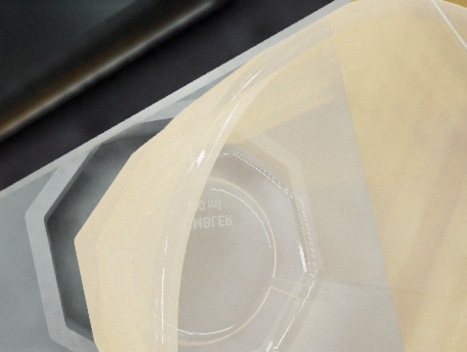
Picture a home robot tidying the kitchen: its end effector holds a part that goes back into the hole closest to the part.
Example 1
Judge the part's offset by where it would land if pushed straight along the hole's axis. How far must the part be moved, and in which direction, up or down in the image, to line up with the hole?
5 mm up

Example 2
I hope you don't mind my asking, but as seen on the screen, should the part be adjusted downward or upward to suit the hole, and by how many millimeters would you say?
Upward, 5 mm

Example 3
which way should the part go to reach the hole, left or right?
left

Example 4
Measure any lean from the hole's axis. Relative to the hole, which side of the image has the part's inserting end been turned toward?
Left

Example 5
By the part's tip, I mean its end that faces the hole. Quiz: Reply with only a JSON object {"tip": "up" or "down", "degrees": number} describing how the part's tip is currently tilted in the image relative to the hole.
{"tip": "up", "degrees": 2}

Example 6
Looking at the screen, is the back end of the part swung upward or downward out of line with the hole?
downward

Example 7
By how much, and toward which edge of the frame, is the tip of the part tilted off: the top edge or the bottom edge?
2° toward the top edge
